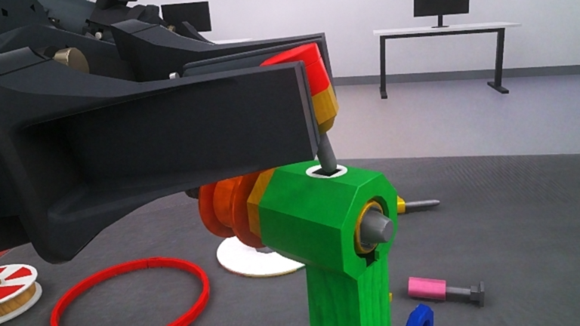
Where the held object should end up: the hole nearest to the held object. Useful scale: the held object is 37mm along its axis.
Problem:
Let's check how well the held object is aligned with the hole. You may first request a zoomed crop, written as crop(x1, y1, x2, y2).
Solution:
crop(270, 100, 370, 200)
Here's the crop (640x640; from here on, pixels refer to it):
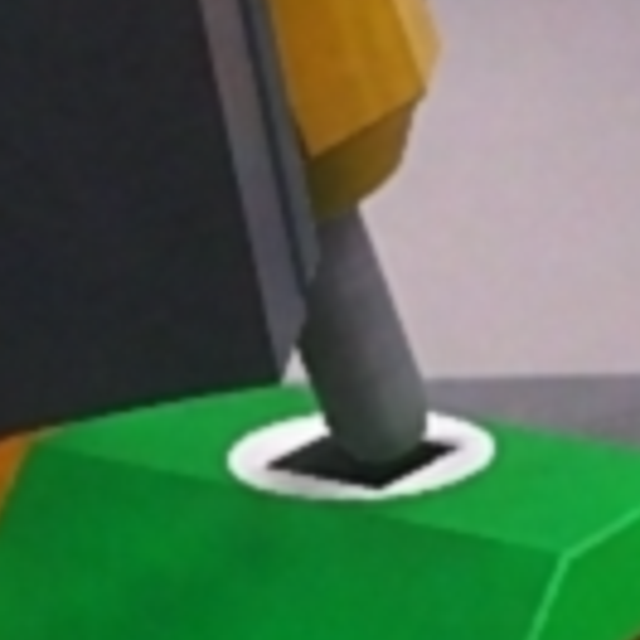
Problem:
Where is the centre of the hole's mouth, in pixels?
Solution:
(361, 453)
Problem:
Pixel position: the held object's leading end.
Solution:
(391, 448)
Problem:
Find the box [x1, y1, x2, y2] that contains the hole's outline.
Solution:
[264, 423, 456, 484]
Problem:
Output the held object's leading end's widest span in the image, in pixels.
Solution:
98 px
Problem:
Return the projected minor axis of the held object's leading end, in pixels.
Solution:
35 px
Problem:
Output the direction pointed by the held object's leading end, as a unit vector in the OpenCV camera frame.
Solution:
[0.36, 0.88, 0.32]
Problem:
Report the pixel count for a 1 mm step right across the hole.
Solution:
20.6
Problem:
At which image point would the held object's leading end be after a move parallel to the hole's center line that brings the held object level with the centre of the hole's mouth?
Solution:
(393, 480)
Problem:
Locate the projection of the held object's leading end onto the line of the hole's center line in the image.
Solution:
(359, 422)
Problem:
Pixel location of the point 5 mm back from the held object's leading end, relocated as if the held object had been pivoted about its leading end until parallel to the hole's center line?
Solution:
(387, 347)
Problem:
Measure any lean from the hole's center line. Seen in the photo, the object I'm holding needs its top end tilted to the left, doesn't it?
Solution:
No
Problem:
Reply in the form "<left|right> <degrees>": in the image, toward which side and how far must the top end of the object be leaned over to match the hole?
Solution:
right 16.7
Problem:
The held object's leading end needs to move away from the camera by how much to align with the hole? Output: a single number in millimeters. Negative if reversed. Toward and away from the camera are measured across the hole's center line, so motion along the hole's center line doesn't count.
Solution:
4.1
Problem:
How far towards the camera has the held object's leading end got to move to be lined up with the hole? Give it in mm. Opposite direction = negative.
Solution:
-4.1
